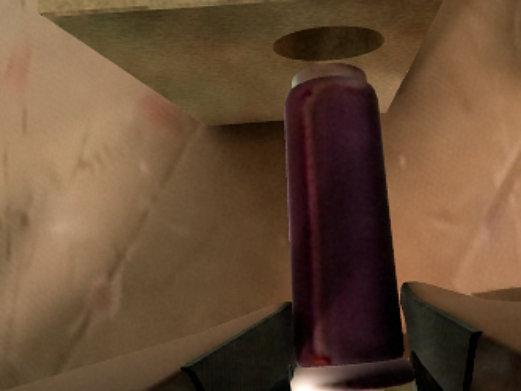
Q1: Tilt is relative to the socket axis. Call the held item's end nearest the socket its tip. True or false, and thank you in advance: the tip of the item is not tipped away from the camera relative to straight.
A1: False
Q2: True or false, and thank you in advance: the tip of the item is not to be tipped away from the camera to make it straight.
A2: True
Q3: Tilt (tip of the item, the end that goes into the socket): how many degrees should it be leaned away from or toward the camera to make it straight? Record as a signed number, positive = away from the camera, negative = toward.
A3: -12°
